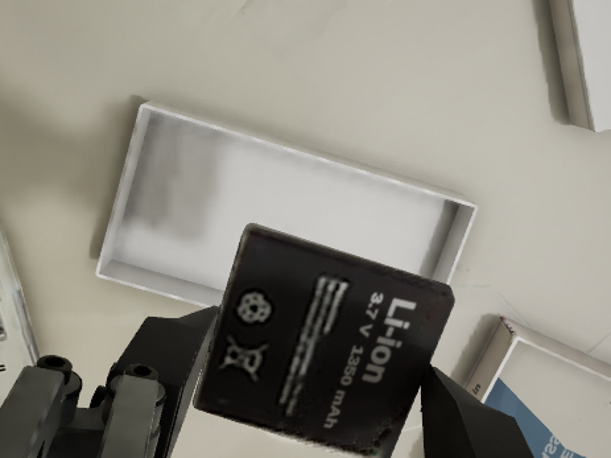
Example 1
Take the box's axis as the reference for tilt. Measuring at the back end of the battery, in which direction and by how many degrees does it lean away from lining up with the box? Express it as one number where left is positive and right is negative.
+5°
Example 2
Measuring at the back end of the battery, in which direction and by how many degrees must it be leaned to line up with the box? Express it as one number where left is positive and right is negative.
-5°
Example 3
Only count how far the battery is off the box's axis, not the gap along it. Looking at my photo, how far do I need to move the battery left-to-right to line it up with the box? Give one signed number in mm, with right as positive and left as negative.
-11 mm
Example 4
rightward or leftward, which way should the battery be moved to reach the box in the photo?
leftward
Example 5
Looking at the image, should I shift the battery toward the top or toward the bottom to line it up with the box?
Shift it toward the bottom of the image.
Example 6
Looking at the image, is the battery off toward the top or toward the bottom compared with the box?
It's off toward the top of the image.
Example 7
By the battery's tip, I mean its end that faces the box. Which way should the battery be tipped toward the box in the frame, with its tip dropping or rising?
dropping
